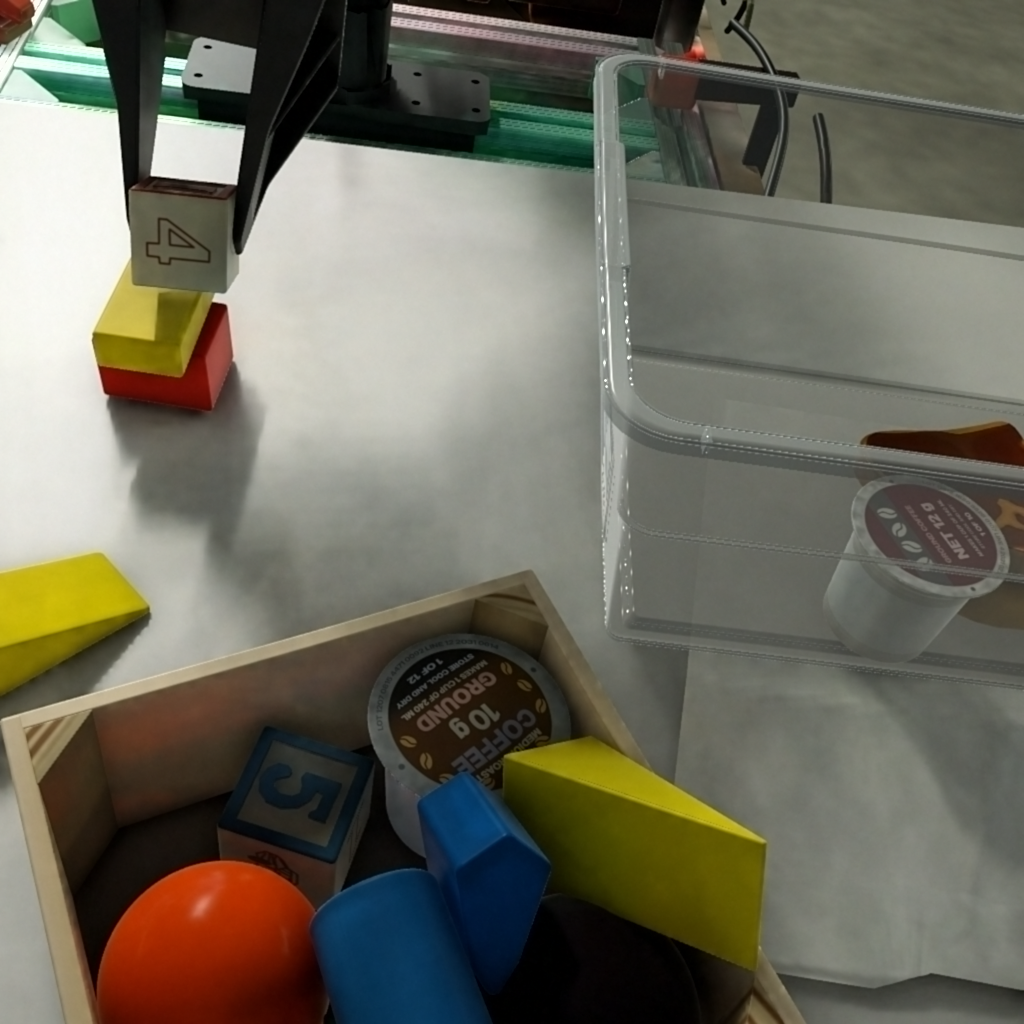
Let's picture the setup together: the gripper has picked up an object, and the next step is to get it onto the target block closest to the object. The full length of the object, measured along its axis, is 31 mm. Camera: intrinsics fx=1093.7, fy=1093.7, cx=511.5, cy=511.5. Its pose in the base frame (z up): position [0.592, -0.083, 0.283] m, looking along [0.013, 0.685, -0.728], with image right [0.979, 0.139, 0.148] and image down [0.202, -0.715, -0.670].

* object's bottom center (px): (187, 279)
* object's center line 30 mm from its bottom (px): (187, 187)
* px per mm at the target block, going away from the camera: 1.8
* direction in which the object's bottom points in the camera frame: [-0.12, 0.90, 0.41]
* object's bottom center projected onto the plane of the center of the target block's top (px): (189, 306)
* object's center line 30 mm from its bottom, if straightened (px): (180, 201)
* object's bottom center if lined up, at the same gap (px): (157, 257)

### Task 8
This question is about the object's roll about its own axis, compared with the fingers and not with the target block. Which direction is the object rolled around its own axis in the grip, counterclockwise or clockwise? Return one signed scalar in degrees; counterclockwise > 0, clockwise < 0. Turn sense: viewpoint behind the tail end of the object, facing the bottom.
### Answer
-1

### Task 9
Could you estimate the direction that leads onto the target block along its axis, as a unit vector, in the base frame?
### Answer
[0.00, 0.00, -1.00]

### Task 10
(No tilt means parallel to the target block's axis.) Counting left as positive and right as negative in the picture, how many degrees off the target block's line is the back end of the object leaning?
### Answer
-5°

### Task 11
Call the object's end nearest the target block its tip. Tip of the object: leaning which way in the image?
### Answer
Left

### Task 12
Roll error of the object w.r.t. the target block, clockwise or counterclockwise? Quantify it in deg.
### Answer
counterclockwise, 5°

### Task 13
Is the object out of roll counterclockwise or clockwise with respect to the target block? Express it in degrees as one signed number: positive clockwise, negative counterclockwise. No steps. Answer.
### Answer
-5

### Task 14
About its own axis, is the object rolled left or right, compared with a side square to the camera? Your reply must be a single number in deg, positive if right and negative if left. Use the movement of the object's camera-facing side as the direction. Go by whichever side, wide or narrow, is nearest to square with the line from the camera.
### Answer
-10

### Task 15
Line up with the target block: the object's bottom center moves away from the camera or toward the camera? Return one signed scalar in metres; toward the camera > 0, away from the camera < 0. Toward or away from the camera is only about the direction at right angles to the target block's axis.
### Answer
-0.0128

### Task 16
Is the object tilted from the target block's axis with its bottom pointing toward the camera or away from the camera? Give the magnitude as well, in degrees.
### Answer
toward, 22°

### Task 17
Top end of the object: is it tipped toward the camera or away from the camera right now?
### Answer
away

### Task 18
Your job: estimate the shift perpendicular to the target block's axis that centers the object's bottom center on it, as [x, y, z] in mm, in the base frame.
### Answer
[-13.3, 8.4, 0.0]

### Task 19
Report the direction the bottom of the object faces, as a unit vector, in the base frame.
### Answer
[0.07, -0.38, -0.92]
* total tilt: 23°
